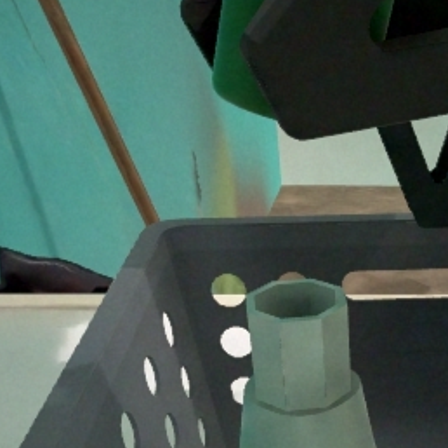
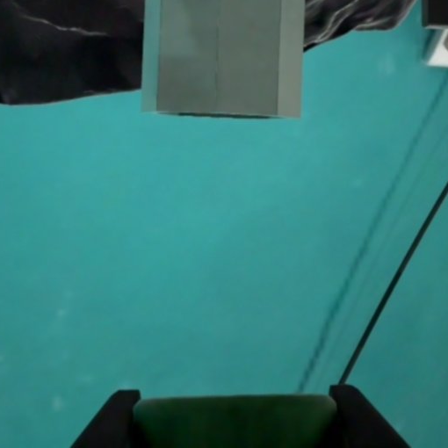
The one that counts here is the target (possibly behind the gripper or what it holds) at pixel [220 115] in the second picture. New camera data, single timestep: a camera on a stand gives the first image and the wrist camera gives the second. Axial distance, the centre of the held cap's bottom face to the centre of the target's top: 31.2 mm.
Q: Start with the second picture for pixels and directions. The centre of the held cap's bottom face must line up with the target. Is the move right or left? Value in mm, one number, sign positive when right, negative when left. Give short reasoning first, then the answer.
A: Leading end at (234, 395), target at (220, 115)
Gap along the axis ≈ 31.2 mm
Pushed straight on, it lands at (244, 116)
Its miss has a component of 24.6 px right
Scale that way ≈ 8.84 px/mm
Offset = 24.6 / 8.84 = 2.8 mm
Final answer: -2.8
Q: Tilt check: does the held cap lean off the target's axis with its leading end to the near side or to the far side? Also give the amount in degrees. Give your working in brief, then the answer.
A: If it were straight, the held cap would be seen about 104° from end-on
It's seen about 89° from end-on
Its back end leans 104 - 89 = 15° to the near side, so its leading end points to the far side
Final answer: far side, 15°
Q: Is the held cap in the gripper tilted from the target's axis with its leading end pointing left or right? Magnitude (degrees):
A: left, 3°
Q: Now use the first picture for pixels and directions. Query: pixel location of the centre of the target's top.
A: (295, 299)
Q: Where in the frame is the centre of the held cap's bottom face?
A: (288, 111)
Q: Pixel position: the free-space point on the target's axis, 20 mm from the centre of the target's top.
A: (286, 182)
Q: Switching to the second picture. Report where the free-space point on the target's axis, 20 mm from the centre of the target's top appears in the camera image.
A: (213, 293)
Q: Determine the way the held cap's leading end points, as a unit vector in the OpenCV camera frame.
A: [-0.02, -0.95, 0.30]
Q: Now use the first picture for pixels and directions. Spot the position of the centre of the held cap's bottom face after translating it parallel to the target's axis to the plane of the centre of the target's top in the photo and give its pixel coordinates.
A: (302, 305)
